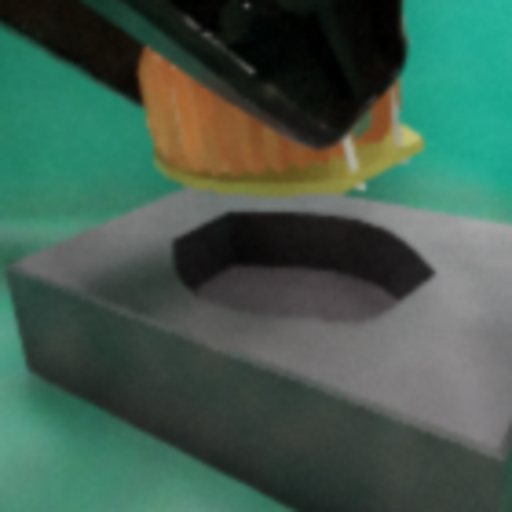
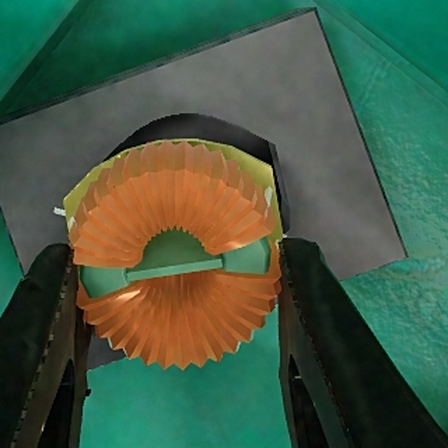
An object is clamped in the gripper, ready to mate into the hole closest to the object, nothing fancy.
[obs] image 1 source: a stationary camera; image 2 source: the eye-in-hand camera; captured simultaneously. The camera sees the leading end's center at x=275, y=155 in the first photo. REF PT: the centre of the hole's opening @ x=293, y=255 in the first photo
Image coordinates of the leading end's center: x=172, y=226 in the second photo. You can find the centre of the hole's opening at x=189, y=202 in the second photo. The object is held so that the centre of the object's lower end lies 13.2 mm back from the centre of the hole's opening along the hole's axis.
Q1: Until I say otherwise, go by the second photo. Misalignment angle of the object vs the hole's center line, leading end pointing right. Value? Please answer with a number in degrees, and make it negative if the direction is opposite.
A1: 2

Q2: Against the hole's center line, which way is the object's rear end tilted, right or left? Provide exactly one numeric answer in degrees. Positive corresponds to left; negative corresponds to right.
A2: 2

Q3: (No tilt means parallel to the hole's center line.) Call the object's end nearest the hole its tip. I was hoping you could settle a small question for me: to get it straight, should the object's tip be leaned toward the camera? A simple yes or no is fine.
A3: No

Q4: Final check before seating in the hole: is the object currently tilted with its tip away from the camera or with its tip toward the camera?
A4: It is tilted with its tip 5° toward the camera.
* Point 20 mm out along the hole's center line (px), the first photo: x=291, y=104
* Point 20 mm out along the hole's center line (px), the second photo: x=194, y=239
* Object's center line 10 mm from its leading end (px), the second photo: x=172, y=254
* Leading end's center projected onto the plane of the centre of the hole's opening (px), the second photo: x=171, y=203
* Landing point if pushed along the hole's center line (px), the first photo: x=278, y=248

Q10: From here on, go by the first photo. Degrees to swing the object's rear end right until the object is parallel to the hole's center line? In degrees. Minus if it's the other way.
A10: 5
